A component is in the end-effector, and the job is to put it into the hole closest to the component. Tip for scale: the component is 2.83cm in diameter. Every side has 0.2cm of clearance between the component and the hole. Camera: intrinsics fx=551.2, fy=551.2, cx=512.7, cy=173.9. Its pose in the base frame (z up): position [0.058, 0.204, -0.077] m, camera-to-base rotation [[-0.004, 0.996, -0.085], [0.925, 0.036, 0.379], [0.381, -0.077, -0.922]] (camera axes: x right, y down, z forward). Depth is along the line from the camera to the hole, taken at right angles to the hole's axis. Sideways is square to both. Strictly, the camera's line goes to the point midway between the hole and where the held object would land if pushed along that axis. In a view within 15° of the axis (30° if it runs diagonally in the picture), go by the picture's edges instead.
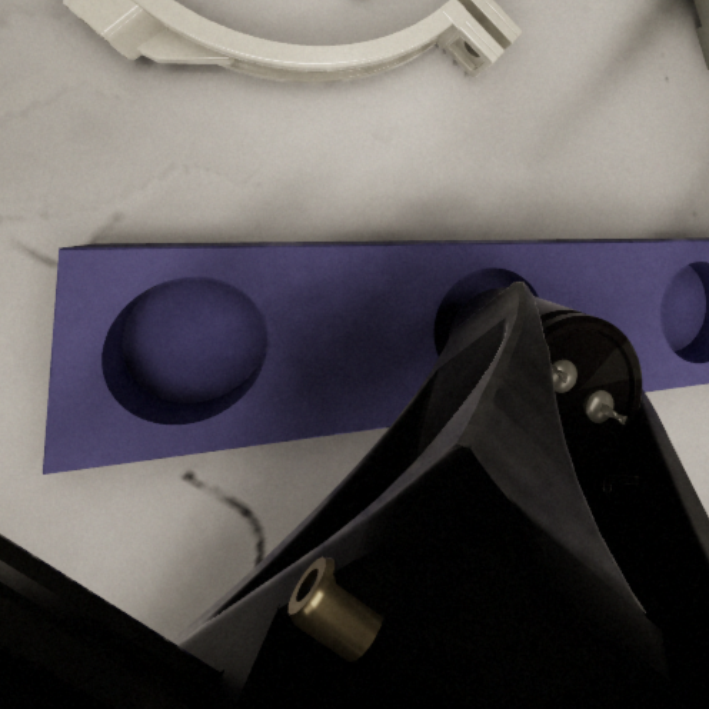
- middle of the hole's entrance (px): [491, 327]
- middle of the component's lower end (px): [497, 339]
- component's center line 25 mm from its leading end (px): [532, 361]
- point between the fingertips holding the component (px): [554, 365]
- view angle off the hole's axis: 22.8°
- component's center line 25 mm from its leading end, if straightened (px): [535, 360]
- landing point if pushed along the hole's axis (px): [496, 339]
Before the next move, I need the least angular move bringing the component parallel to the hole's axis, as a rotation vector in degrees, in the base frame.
[-2, 0, 0]
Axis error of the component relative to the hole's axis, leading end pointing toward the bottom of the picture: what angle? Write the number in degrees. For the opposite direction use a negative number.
-0.9
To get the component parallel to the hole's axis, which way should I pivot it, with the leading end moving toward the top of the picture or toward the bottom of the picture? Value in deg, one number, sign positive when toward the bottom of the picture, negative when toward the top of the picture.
0.9
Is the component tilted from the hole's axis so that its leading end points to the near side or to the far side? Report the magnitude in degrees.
far side, 1.3°
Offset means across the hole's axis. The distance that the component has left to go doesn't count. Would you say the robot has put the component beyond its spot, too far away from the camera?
Yes
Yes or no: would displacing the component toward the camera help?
Yes
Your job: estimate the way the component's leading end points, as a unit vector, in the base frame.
[0.00, 0.03, -1.00]
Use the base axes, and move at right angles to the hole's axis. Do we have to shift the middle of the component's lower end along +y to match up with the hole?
no
